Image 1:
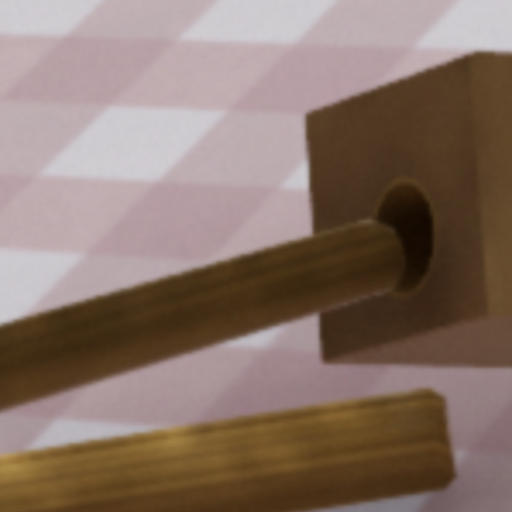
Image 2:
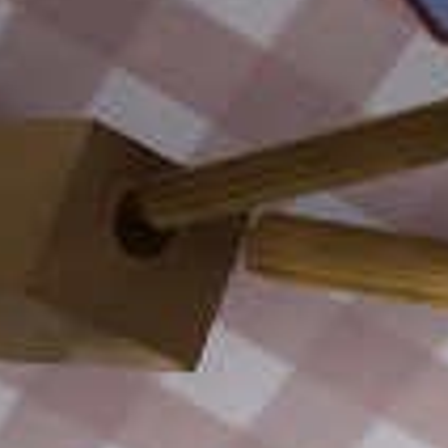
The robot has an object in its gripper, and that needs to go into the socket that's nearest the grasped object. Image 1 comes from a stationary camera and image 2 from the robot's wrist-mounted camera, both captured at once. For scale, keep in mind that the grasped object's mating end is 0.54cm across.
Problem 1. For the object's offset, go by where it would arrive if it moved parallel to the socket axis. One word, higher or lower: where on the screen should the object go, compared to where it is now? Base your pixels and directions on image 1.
higher

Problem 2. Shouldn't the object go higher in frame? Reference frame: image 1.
Yes

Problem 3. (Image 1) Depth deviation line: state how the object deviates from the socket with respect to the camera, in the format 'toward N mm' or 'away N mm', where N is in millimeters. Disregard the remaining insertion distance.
toward 1.6 mm

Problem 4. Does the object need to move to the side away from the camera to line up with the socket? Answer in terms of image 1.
Yes

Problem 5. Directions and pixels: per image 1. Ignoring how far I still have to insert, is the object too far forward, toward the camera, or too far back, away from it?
It's too far forward.

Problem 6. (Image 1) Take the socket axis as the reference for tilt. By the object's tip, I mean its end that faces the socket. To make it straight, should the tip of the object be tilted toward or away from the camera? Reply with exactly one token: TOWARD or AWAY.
AWAY

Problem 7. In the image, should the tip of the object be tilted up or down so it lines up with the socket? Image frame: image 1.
down

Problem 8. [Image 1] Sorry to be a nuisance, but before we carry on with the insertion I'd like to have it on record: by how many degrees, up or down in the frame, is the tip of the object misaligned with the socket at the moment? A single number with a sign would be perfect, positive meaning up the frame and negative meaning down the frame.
+16.6°
